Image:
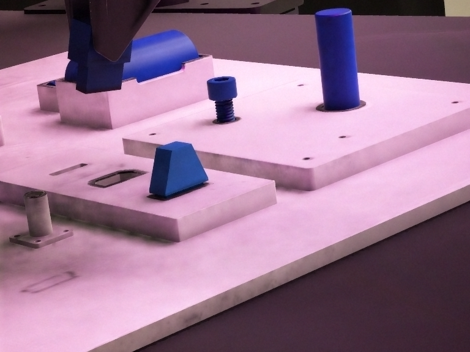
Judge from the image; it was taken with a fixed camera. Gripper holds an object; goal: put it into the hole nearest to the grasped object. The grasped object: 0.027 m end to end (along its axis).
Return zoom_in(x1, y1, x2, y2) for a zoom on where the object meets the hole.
zoom_in(40, 50, 220, 230)
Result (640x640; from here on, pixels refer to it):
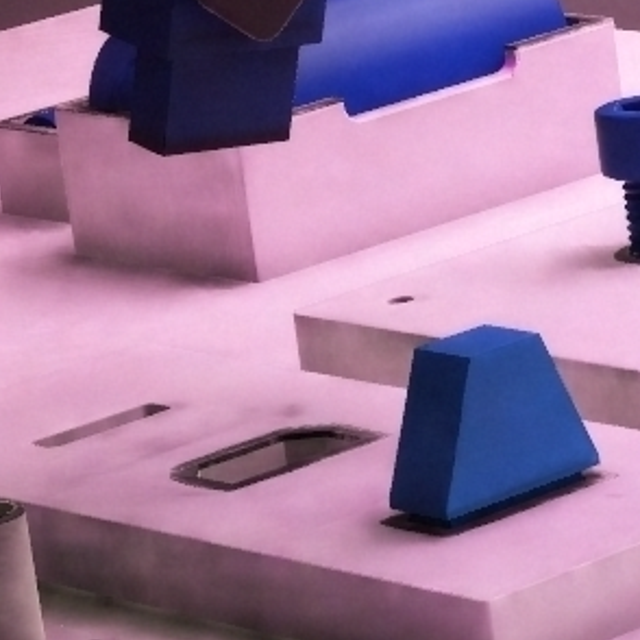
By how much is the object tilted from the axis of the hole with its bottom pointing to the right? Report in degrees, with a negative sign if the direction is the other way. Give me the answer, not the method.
-13
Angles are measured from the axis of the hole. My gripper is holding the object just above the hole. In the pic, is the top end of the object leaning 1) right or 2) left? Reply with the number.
1
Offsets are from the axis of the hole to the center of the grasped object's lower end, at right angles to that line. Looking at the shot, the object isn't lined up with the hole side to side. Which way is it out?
Left
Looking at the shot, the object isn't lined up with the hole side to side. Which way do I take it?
Right
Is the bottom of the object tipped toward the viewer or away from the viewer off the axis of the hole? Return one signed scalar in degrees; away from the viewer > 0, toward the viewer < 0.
5
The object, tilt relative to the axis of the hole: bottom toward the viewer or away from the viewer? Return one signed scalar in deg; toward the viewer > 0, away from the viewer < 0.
-5
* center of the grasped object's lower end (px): (200, 136)
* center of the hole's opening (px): (269, 454)
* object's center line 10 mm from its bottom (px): (209, 45)
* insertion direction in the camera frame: [0.11, 0.96, 0.27]
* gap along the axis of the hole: 35.4 mm
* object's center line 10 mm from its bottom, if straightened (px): (187, 44)
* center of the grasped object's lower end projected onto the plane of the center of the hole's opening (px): (246, 455)
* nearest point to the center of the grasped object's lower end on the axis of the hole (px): (224, 135)
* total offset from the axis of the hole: 2.7 mm
